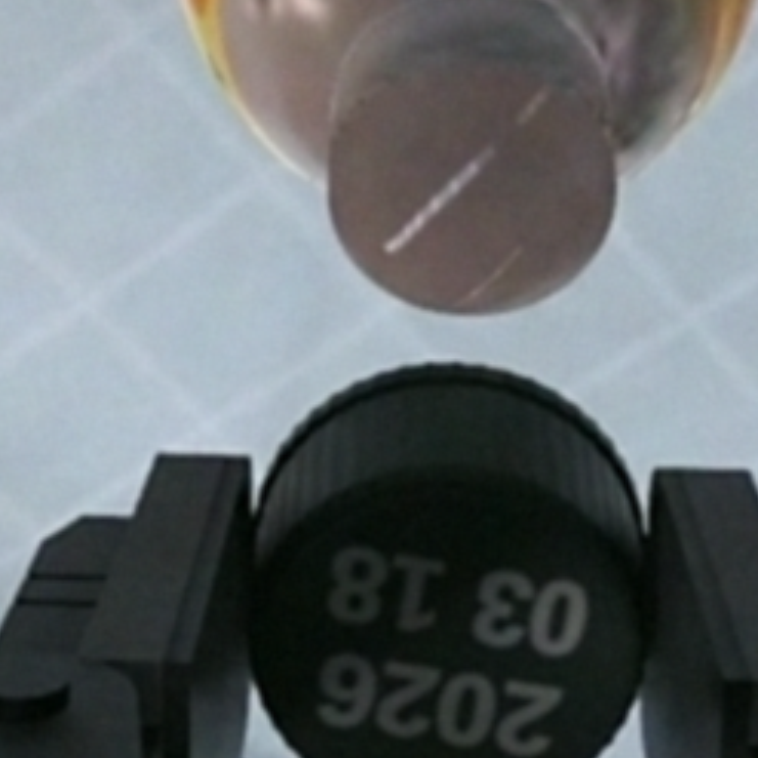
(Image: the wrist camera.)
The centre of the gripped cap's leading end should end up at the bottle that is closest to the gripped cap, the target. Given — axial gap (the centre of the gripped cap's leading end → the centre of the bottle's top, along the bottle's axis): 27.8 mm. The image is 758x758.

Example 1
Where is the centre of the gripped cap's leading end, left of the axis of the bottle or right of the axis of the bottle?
left
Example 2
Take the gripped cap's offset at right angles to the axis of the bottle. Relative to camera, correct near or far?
Near
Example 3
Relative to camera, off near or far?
Far
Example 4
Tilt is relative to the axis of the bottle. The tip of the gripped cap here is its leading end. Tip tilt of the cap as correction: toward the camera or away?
As correction, the tip should be tilted 11° toward the camera.
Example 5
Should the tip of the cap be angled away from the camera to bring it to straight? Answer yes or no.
no
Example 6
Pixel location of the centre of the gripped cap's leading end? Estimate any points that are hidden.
(447, 539)
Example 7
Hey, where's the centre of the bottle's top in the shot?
(471, 195)
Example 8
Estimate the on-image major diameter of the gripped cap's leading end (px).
392 px
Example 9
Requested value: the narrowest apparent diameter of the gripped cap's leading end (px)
347 px
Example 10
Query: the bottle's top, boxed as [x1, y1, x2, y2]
[326, 66, 616, 315]
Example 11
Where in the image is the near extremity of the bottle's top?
(471, 64)
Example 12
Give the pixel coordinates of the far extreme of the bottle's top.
(472, 317)
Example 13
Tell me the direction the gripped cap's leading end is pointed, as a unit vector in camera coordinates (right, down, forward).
[0.04, -0.32, 0.95]
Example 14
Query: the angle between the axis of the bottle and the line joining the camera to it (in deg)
30 degrees
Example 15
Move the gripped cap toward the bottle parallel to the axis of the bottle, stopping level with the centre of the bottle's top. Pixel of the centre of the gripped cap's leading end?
(448, 339)
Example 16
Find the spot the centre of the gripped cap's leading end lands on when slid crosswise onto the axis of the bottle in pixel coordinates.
(475, 382)
